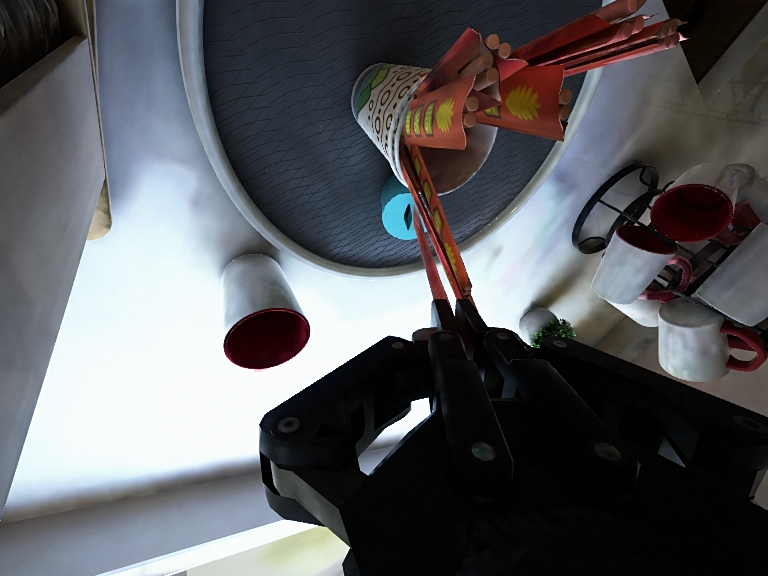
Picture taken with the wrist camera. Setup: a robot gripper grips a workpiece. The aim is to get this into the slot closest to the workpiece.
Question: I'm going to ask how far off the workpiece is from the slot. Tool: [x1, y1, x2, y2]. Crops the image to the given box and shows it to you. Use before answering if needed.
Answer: [370, 180, 470, 280]
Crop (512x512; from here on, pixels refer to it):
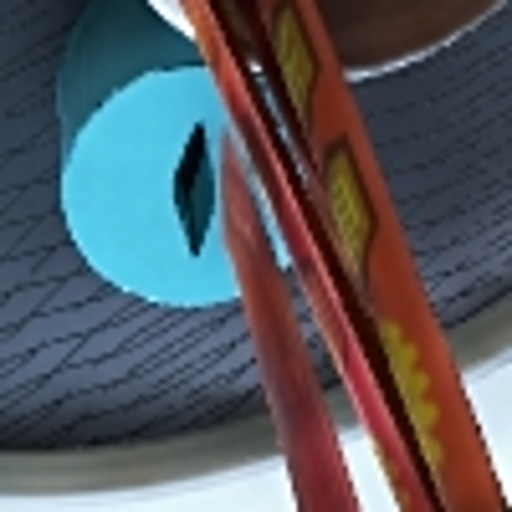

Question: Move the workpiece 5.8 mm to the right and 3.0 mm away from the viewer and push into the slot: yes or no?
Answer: No. That move goes the wrong way. Swing the workpiece's tail end 2° to the left and 9° away from the viewer, pivoting on its leading end. Shift the workpiece 5.8 mm to the left and 3.0 mm away from the viewer. Then slide it straight in.

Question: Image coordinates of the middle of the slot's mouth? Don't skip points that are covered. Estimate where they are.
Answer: (194, 191)

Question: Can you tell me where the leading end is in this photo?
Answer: (222, 183)

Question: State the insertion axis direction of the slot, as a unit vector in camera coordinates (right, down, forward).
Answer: [-0.01, -0.61, 0.79]

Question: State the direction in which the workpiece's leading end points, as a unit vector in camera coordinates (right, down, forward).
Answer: [-0.01, -0.48, 0.88]

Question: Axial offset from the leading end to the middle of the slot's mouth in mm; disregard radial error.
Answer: 4.6 mm

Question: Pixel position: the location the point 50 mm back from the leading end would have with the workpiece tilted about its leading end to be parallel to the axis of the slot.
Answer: (242, 306)

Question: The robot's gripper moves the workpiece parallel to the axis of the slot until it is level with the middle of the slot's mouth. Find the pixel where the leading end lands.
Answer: (220, 173)
